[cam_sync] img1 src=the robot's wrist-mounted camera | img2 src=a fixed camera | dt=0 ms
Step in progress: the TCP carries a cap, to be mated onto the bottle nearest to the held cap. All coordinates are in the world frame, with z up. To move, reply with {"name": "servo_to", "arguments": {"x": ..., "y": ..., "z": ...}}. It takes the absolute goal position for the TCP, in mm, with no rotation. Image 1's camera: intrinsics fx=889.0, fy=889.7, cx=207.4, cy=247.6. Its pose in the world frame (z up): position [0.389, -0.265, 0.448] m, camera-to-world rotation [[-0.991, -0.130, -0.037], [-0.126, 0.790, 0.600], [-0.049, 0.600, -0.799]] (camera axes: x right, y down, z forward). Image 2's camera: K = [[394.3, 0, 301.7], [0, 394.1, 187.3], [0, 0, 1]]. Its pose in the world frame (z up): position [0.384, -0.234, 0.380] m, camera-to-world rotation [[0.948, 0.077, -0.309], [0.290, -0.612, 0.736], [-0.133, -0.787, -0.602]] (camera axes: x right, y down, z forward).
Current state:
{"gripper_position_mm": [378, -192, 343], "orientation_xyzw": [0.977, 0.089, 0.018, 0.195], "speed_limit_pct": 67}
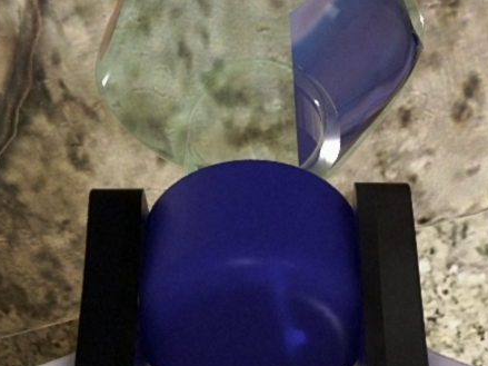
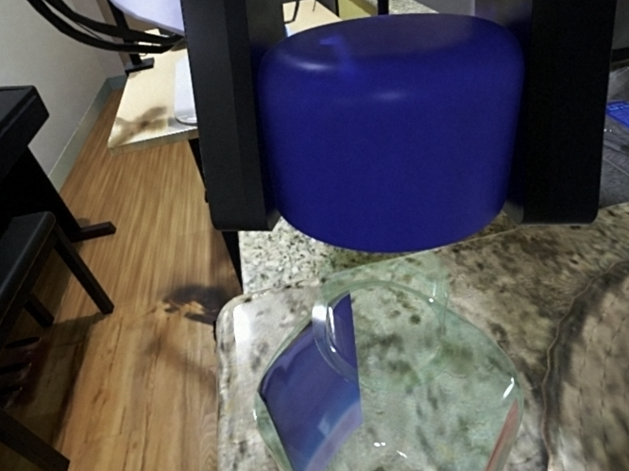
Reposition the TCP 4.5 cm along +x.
{"name": "servo_to", "arguments": {"x": 423, "y": -192, "z": 343}}
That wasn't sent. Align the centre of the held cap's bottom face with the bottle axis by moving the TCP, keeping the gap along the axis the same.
{"name": "servo_to", "arguments": {"x": 377, "y": -185, "z": 343}}
